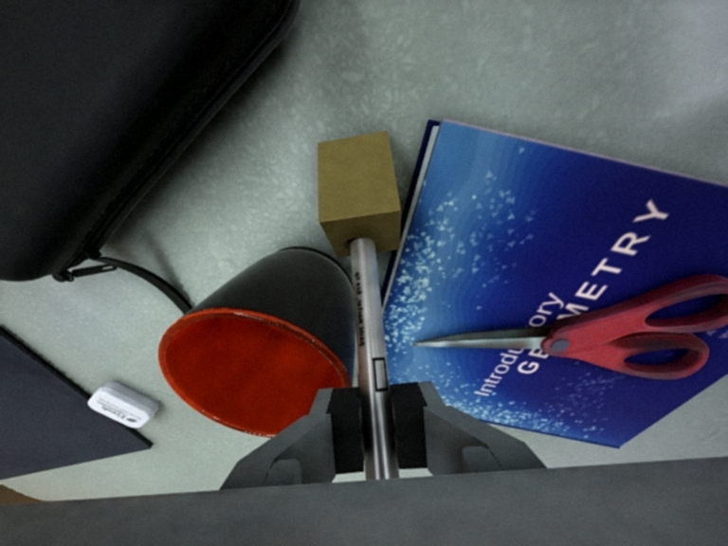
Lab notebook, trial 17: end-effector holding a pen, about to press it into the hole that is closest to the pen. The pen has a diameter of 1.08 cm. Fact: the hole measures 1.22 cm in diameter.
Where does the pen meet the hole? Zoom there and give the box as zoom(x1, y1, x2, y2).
zoom(310, 210, 430, 330)
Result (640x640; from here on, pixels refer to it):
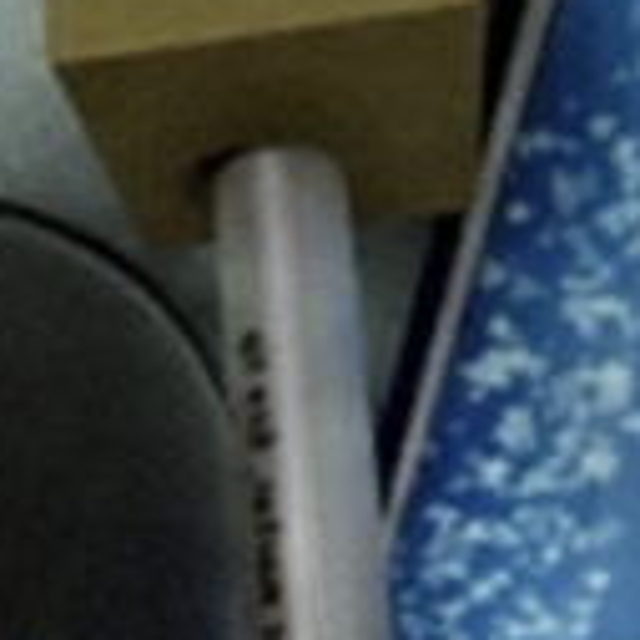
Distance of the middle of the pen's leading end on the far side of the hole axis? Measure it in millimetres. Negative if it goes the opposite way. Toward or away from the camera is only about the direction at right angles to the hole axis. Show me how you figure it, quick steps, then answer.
Leading end at (278, 173), hole at (250, 182)
Gap along the axis ≈ 2.5 mm
Pushed straight in, it lands at (276, 147)
Its miss has a component of 32.8 px nearer to the camera
Scale that way ≈ 5.97 px/mm
Offset = 32.8 / 5.97 = 5.5 mm
Answer: -5.5
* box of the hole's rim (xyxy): [182, 145, 319, 215]
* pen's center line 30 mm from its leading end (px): (308, 527)
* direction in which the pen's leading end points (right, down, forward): [-0.08, -0.92, 0.39]
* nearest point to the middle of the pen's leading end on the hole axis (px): (252, 207)
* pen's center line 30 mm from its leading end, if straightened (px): (309, 526)
